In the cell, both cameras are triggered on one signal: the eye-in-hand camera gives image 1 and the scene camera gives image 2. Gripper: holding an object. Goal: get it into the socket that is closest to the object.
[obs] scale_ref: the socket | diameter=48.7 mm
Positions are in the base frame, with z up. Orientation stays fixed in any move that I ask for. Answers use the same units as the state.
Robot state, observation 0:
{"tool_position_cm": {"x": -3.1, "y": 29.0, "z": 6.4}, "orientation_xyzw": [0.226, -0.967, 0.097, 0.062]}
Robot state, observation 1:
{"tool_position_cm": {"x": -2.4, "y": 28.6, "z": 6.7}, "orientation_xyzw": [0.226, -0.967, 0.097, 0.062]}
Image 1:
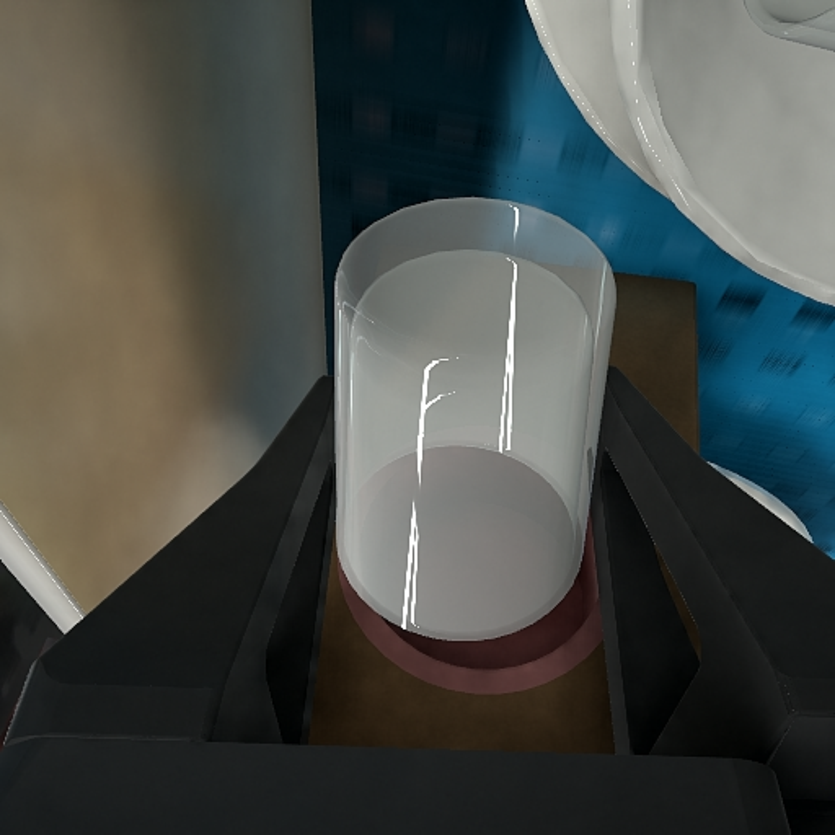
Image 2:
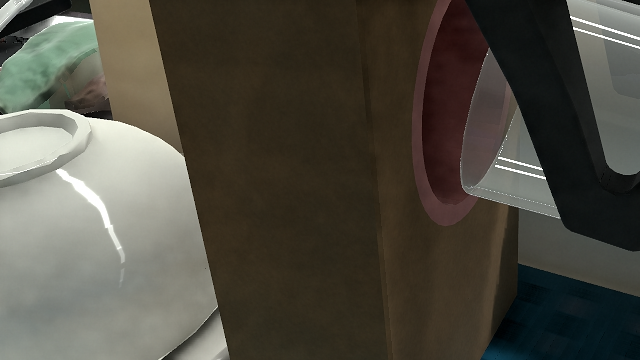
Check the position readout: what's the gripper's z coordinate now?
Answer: 6.7 cm

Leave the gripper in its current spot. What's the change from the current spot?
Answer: {"x": 0.0, "y": 0.0, "z": 0.0}
